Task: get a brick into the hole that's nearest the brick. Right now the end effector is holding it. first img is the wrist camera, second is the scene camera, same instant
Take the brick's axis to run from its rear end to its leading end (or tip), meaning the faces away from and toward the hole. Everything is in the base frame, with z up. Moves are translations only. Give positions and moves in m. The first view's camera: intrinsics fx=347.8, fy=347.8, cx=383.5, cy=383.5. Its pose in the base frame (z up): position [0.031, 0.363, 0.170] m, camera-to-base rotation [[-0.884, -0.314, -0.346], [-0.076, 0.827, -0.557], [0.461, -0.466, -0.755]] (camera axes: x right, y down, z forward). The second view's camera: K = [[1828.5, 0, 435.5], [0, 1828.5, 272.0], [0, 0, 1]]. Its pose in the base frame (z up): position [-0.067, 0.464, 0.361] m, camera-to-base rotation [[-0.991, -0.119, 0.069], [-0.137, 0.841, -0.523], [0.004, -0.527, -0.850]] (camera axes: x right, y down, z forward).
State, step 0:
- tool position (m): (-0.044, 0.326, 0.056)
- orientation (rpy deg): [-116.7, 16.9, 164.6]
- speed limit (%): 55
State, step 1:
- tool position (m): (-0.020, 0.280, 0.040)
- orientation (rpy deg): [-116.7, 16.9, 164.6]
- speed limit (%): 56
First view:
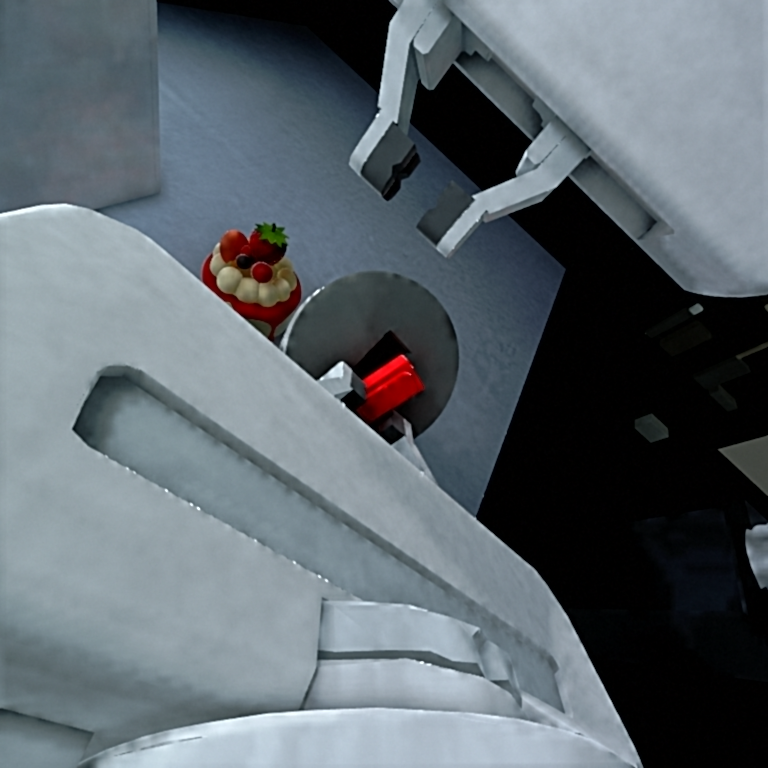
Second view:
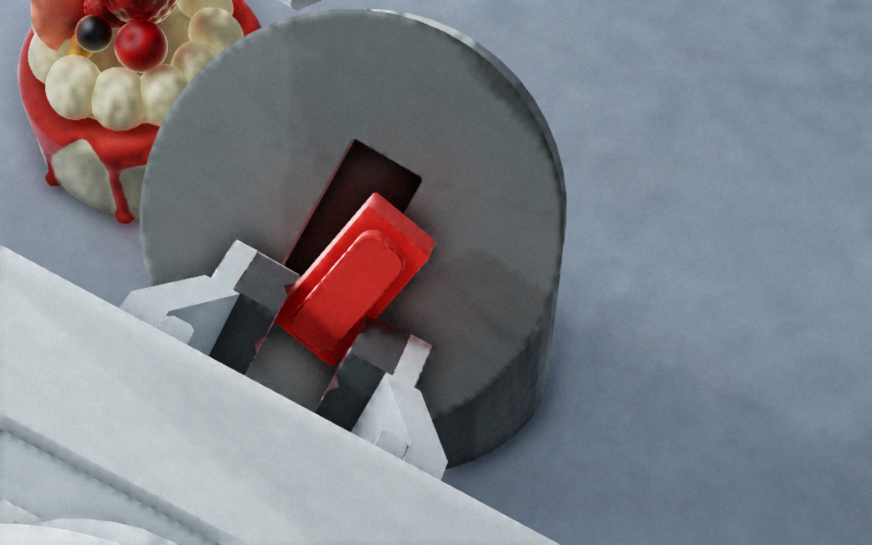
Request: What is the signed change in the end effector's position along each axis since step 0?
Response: (0.024, -0.046, -0.016)

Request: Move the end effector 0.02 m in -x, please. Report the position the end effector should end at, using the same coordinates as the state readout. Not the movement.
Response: (-0.040, 0.280, 0.040)
